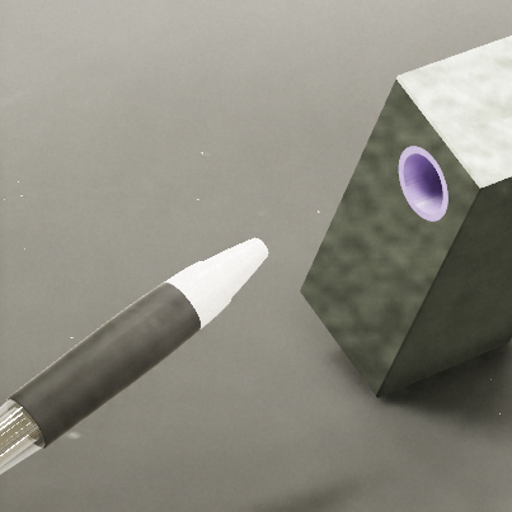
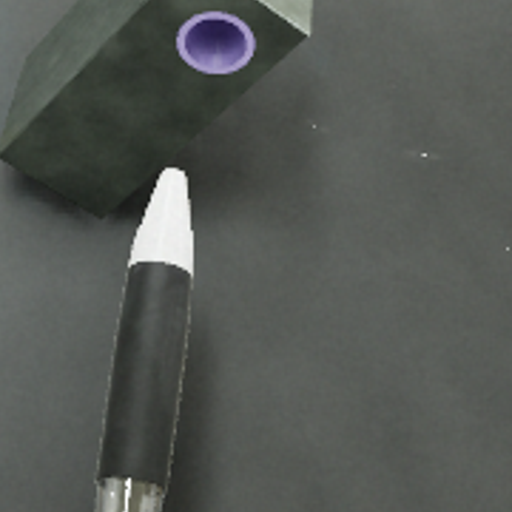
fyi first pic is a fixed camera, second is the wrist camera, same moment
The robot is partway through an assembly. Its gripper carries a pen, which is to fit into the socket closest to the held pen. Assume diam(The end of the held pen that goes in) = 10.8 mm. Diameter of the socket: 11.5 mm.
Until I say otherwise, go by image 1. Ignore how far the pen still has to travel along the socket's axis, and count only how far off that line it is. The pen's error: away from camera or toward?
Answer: Away from the camera.

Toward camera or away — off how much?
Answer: 5 mm away from the camera.

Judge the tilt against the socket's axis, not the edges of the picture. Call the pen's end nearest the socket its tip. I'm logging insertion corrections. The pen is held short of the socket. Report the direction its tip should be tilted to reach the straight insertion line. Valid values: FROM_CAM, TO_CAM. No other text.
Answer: FROM_CAM

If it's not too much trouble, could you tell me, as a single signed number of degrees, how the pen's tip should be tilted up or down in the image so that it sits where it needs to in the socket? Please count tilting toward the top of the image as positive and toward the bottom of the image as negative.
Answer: -15.1°
